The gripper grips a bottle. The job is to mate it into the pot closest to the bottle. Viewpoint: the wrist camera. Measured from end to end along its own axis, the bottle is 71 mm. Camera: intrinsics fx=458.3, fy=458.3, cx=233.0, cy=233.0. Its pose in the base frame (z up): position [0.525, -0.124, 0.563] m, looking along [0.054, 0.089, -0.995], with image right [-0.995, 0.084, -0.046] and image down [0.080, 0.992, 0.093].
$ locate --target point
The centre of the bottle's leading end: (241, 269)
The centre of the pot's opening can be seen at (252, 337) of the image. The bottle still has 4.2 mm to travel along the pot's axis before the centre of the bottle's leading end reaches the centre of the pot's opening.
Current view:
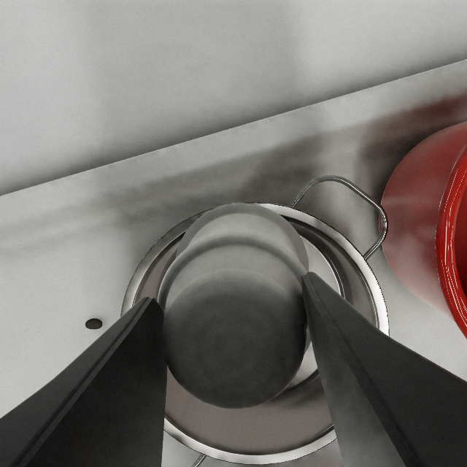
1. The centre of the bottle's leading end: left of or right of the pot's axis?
Left

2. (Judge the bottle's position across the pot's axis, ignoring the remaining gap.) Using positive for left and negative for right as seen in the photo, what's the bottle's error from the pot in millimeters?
+3.9 mm

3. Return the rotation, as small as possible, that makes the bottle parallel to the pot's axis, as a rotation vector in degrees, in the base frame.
[3, 0, 0]

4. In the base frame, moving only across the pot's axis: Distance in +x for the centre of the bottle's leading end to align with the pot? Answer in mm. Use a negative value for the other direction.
-1.7

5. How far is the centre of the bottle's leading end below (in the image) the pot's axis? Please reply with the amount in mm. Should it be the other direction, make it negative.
-25.9

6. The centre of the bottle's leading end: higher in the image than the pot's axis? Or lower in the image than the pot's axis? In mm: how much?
Higher, 25.9 mm

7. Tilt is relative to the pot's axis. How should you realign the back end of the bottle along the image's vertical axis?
Tilt it up

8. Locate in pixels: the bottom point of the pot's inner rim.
(252, 455)

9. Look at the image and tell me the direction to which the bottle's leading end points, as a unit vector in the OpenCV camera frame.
[0.04, -0.14, 0.99]

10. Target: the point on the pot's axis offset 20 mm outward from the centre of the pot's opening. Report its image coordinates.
(252, 357)

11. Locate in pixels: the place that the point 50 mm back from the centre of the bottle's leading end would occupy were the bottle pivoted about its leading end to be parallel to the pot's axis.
(235, 304)

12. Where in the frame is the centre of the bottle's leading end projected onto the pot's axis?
(252, 341)

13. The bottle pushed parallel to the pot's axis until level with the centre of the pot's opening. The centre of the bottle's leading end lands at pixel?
(241, 267)

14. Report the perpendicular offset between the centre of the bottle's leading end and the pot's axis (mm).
26.1 mm
